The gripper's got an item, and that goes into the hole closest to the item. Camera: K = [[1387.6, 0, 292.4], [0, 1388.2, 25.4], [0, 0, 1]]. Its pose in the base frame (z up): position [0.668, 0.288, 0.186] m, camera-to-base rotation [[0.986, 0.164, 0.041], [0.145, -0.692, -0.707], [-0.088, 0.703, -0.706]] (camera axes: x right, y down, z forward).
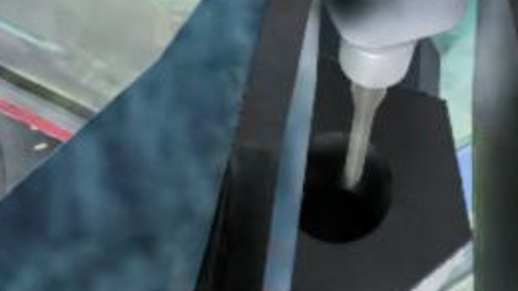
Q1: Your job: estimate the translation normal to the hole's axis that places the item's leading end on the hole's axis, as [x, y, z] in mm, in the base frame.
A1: [-1.7, 0.1, -0.6]

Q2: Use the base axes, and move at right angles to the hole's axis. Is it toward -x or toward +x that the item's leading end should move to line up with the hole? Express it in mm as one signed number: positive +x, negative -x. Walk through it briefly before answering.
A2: Move to the right ≈ -1.6 mm, along [0.98, 0.16, -0.08]
Move toward the bottom of the picture ≈ -0.8 mm, along [0.14, -0.45, 0.88]
x: -1.6 × 0.98 + -0.8 × 0.14 = -1.7 mm
Answer: -1.7

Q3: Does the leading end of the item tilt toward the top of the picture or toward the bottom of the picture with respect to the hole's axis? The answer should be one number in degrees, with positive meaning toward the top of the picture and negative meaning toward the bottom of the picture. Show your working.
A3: Leading end at [351, 182]
30 mm back along its center line: [378, 35]
If it were straight, that would be at [359, 124]
The difference has a component of 93.1 px toward the top of the picture
At about 9.49 px/mm, that's 93.1 / 9.49 = 9.8 mm
Its tail end leans asin(9.8 / 30) = 19° that way, so its leading end points toward the bottom of the picture
Answer: -19

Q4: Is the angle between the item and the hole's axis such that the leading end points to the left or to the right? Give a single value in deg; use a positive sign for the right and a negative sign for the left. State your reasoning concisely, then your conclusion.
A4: Leading end at [351, 182]
30 mm back along its center line: [378, 35]
If it were straight, that would be at [359, 124]
The difference has a component of 21.3 px to the right
At about 9.83 px/mm, that's 21.3 / 9.83 = 2.2 mm
Its tail end leans asin(2.2 / 30) = 4° that way, so its leading end points to the left
Answer: -4

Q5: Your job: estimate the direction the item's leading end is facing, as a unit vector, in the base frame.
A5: [0.07, -0.99, -0.14]

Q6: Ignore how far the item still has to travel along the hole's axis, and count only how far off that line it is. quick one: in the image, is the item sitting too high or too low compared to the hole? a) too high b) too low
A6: b

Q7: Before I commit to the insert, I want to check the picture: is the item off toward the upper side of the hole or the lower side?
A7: It's off toward the lower side in the picture.

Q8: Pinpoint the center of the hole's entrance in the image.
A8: [337, 187]

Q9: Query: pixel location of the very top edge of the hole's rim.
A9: [336, 132]

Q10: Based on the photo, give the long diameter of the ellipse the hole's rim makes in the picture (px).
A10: 113

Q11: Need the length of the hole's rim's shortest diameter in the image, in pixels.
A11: 110

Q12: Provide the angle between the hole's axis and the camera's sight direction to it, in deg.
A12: 11

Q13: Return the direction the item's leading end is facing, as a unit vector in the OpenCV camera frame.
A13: [-0.06, 0.60, 0.80]

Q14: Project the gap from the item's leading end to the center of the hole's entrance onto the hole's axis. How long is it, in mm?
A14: Hard to tell when looking along the axis: about 3 to 22 mm. A look from the side would settle it.

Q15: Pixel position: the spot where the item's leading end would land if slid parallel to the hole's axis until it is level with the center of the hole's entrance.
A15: [349, 193]
